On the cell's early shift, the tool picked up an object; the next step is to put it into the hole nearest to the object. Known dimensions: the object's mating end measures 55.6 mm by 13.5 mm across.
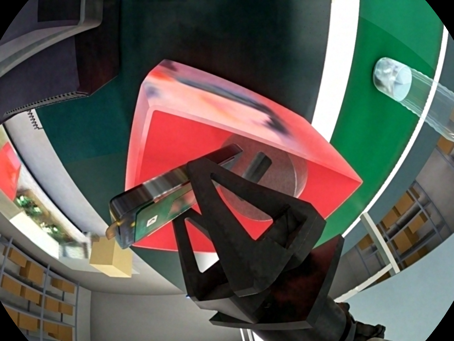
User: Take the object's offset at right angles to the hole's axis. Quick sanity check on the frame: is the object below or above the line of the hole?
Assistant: Above
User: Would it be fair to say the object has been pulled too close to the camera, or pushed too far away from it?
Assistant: pushed
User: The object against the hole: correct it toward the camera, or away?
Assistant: toward the camera
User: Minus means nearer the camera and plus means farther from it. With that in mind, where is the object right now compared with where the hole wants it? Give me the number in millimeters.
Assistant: +6.6 mm
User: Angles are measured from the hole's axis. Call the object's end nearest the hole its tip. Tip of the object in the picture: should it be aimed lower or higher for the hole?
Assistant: lower
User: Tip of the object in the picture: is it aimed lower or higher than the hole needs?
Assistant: higher
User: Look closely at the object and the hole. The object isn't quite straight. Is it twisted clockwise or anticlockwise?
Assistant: clockwise
